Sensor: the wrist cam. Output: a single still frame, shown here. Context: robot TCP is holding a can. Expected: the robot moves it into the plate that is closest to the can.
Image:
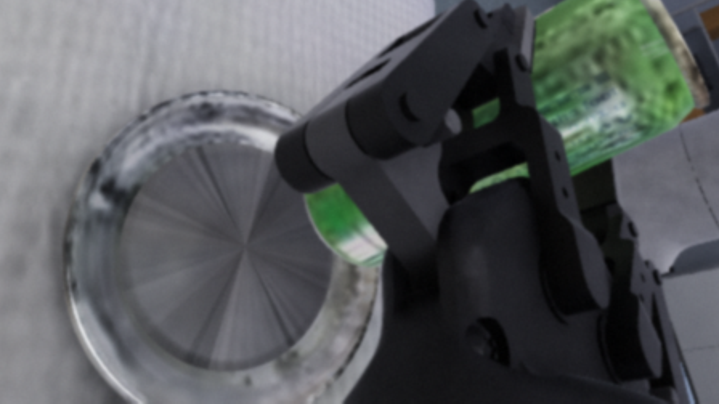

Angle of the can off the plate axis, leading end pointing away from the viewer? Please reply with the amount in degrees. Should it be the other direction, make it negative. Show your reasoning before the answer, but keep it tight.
If it were straight, the can would be seen about 46° from end-on
It's seen about 54° from end-on
Its tail end leans 54 - 46 = 8° away from the viewer, so its leading end points toward the viewer
=> -8

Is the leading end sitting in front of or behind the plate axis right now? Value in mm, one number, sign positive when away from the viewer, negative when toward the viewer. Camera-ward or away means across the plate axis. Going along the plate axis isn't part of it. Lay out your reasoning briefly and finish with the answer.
Leading end at (346, 207), plate at (264, 239)
Gap along the axis ≈ 27.8 mm
Pushed straight in, it lands at (304, 224)
Its miss has a component of 42.0 px away from the viewer
Scale that way ≈ 1.95 px/mm
Offset = 42.0 / 1.95 = 21.5 mm
=> 21.5

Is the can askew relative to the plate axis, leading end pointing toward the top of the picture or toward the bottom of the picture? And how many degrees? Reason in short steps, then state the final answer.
Leading end at (346, 207)
50 mm back along its center line: (440, 157)
If it were straight, that would be at (436, 171)
The difference has a component of 12.1 px toward the top of the picture
At about 2.55 px/mm, that's 12.1 / 2.55 = 4.7 mm
Its tail end leans asin(4.7 / 50) = 5° that way, so its leading end points toward the bottom of the picture
=> 5° down
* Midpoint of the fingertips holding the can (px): (548, 94)
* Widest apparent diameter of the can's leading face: 118 px
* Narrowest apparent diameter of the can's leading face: 72 px
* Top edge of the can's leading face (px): (322, 155)
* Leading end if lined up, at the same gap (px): (308, 222)
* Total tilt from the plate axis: 10°
